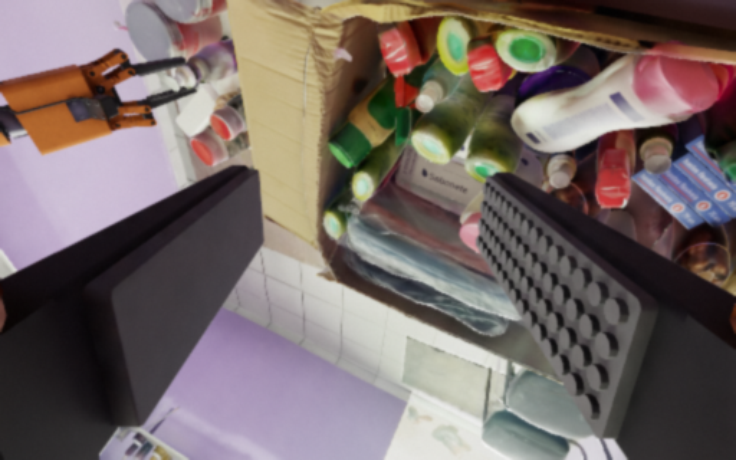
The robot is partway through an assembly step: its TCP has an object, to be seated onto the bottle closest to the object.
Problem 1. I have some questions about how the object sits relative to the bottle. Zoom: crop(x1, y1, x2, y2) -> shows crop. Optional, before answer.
crop(120, 0, 270, 150)
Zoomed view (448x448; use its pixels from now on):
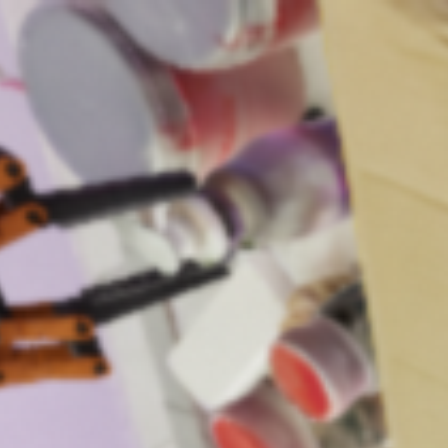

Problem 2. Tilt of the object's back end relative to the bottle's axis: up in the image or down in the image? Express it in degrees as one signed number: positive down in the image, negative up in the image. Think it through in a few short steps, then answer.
Leading end at [202, 225]
20 mm back along its center line: [169, 242]
If it were straight, that would be at [170, 239]
The difference has a component of 2.7 px down in the image
At about 2.49 px/mm, that's 2.7 / 2.49 = 1.1 mm
Its back end leans asin(1.1 / 20) = 3° that way, so its leading end points up in the image
So: 3

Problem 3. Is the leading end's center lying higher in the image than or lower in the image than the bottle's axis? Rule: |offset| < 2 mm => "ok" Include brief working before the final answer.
Leading end at [202, 225], bottle at [215, 219]
Gap along the axis ≈ 8.0 mm
Pushed straight on, it lands at [215, 220]
Its miss has a component of 1.5 px down in the image
Scale that way ≈ 2.41 px/mm
Offset = 1.5 / 2.41 = 0.6 mm
So: ok
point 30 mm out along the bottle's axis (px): [166, 239]
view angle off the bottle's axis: 51°
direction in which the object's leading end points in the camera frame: [0.48, -0.62, 0.63]
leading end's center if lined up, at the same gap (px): [202, 224]
